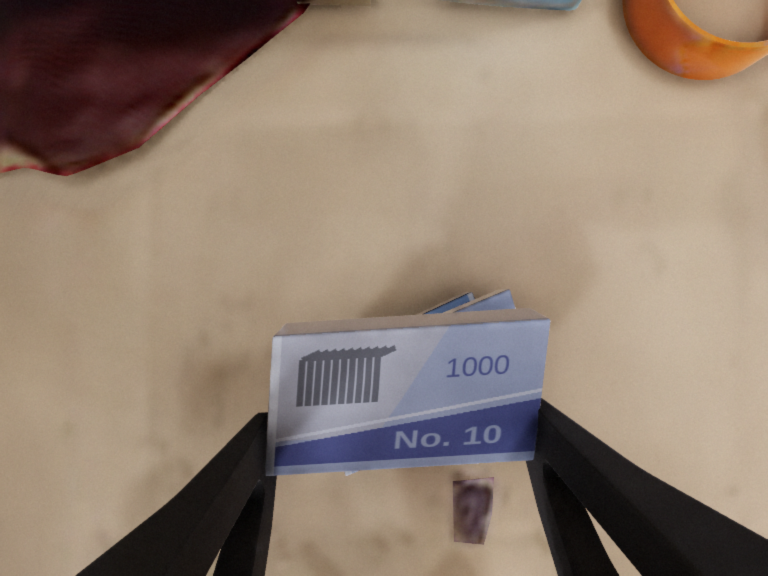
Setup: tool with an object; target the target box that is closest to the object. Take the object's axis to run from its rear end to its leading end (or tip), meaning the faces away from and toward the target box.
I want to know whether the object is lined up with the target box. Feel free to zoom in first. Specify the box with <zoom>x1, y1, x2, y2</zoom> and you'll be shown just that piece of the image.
<zoom>200, 146, 630, 576</zoom>
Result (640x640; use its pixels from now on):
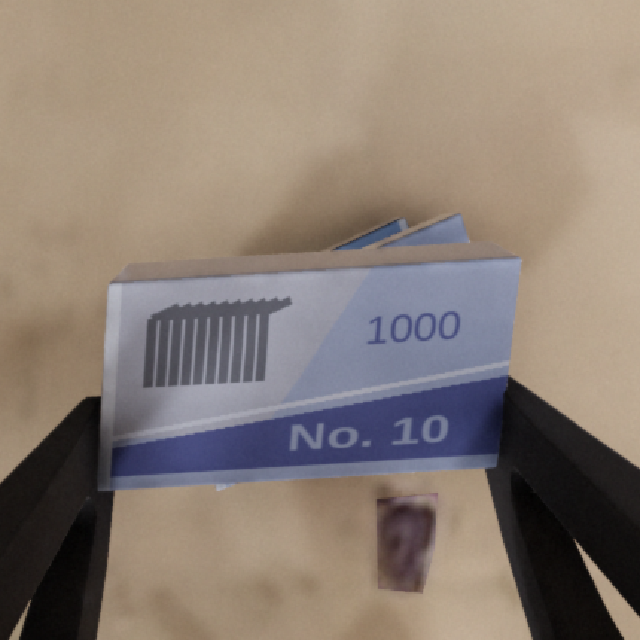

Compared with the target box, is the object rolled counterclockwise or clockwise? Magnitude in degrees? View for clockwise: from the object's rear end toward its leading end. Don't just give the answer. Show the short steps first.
Across its leading end, its midline runs from (109, 358) to (489, 335)
Matched to the target box, that would run from (126, 416) to (478, 275)
So it's rolled about 19° clockwise
=> 19° clockwise

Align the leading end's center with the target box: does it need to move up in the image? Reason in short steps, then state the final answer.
Leading end at (299, 346), target box at (338, 352)
Gap along the axis ≈ 19.3 mm
Pushed straight on, it lands at (297, 327)
Its miss has a component of 24.8 px up in the image
Scale that way ≈ 5.14 px/mm
Offset = 24.8 / 5.14 = 4.8 mm
=> No

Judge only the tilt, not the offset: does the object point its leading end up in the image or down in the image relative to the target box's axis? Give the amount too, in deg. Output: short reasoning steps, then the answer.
Leading end at (299, 346)
10 mm back along its center line: (303, 370)
If it were straight, that would be at (301, 359)
The difference has a component of 10.5 px down in the image
At about 6.67 px/mm, that's 10.5 / 6.67 = 1.6 mm
Its rear end leans asin(1.6 / 10) = 9° that way, so its leading end points up in the image
=> 9° up
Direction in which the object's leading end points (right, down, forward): [-0.01, -0.14, 0.99]
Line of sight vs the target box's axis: 12°
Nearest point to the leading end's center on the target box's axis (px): (348, 376)
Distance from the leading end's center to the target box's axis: 9.3 mm
